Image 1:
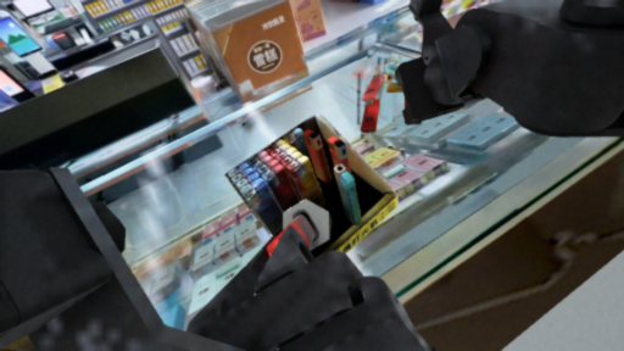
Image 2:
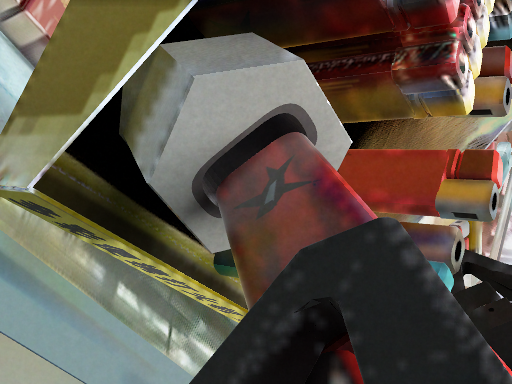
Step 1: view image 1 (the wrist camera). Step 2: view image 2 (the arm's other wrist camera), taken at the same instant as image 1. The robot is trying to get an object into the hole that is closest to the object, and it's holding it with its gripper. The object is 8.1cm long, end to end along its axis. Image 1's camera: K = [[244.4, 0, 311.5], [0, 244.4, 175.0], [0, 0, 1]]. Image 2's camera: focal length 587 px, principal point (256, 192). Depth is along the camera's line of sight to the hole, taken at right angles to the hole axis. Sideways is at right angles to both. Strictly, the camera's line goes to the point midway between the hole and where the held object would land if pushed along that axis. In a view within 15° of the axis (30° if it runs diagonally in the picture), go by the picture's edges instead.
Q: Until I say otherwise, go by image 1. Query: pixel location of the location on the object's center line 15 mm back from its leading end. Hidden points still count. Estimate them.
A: (302, 230)

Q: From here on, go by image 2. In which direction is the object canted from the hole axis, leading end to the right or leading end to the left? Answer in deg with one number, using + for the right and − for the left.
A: +6

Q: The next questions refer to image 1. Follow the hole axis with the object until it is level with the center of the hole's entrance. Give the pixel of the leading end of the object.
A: (305, 226)

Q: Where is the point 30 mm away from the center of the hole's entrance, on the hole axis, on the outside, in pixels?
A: (302, 228)

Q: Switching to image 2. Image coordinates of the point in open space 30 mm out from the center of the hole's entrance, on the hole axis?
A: (314, 223)

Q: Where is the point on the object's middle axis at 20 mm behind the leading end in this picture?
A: (284, 208)

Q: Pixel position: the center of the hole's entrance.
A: (255, 162)

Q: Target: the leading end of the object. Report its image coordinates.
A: (264, 172)

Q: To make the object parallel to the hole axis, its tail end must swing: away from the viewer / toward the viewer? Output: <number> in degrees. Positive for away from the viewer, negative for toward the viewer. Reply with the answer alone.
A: +10

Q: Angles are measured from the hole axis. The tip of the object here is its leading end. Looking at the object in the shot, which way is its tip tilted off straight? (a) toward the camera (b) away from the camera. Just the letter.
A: b

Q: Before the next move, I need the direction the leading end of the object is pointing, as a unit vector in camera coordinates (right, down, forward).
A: [-0.17, -0.37, 0.91]

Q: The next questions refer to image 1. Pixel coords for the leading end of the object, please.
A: (305, 226)

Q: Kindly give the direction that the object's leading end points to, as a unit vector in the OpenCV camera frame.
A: [0.14, -0.04, 0.99]

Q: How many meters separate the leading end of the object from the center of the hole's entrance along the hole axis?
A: 0.0057 m

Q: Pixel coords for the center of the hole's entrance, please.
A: (305, 225)

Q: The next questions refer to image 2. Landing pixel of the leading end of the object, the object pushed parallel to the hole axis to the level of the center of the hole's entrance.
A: (255, 162)

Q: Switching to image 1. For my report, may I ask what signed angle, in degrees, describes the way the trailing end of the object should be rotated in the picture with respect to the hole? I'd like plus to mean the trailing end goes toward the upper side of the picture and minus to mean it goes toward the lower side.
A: +10°
